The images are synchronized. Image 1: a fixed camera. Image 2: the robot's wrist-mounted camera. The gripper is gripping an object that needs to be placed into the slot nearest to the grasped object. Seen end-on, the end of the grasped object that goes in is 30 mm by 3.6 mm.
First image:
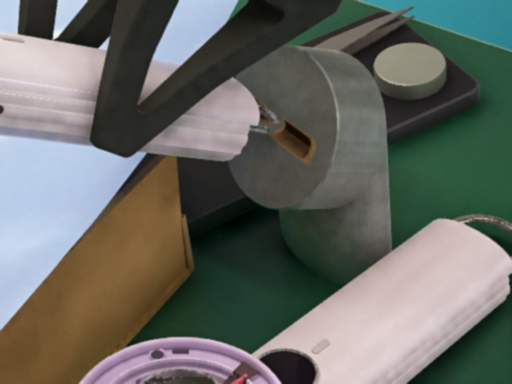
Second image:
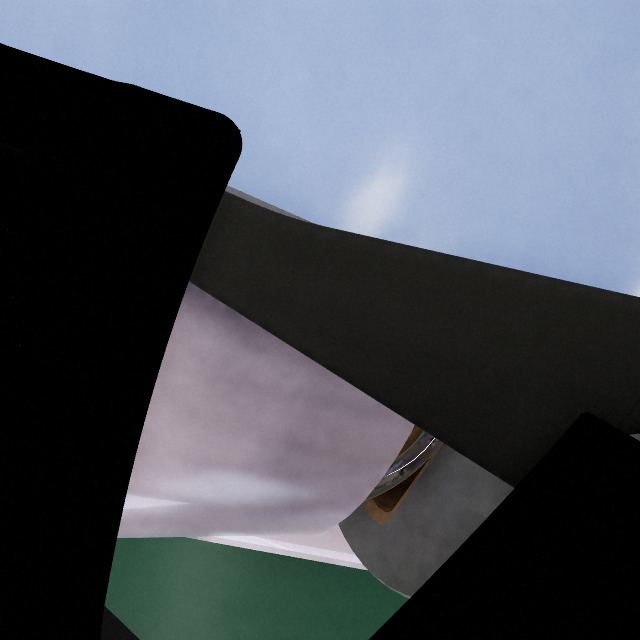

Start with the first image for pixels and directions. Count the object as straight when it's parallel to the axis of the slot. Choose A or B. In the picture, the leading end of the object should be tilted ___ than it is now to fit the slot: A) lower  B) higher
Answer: B
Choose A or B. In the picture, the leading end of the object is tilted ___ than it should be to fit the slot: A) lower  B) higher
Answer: A
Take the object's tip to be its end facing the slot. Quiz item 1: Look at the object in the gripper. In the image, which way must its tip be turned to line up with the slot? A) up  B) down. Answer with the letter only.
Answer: A
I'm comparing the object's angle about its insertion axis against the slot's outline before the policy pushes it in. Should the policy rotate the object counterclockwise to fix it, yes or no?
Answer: No.
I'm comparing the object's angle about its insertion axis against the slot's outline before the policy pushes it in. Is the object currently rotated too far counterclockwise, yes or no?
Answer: Yes.
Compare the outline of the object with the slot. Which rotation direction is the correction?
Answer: Clockwise
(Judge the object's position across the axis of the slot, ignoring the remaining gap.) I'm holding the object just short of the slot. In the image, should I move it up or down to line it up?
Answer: down
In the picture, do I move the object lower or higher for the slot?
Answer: Move it lower in the picture.
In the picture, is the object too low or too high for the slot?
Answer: It's too high in the picture.
